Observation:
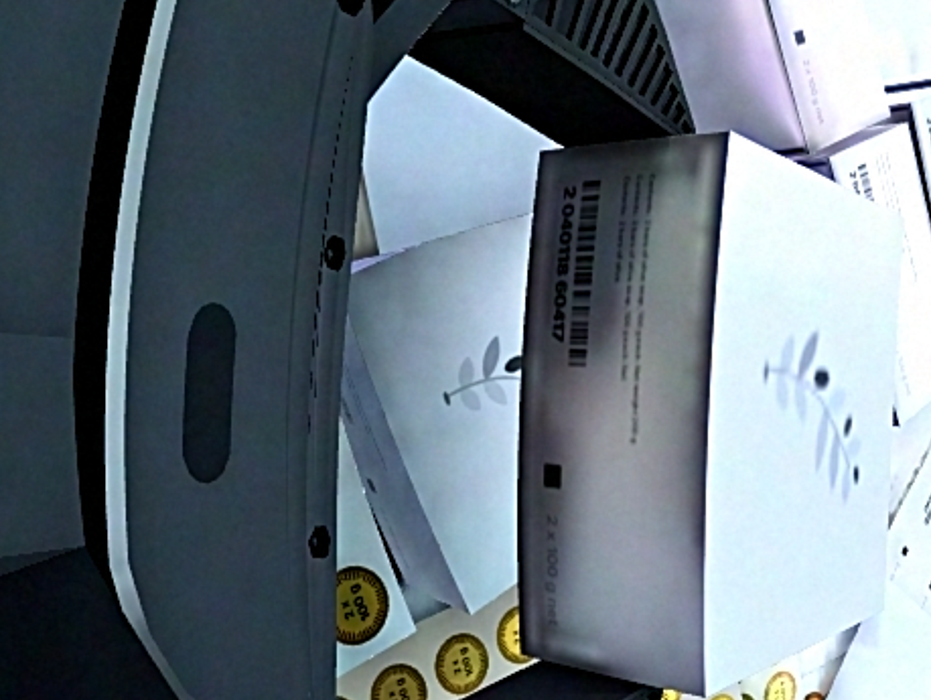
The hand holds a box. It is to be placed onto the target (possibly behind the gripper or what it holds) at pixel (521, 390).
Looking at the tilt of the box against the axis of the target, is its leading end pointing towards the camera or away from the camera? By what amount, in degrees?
16° towards

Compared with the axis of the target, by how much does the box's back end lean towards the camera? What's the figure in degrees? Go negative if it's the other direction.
-16

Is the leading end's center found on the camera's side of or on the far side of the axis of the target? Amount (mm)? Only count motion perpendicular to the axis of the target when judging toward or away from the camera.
7.2 mm to the camera's side

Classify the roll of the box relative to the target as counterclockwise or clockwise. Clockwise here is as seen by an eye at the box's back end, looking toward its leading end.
Clockwise

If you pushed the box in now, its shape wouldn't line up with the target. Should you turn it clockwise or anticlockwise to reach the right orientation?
Turn it anticlockwise.

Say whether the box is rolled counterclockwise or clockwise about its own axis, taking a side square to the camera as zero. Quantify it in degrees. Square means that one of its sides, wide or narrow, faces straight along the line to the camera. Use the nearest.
2° counterclockwise

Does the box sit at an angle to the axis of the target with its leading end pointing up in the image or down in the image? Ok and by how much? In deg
1° down
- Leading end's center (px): (644, 404)
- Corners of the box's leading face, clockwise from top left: (539, 150), (749, 220), (732, 588), (519, 654)
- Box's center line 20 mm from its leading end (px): (714, 409)
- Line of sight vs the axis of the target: 31°
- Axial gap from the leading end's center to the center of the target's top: 70.3 mm
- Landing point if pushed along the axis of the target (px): (500, 390)
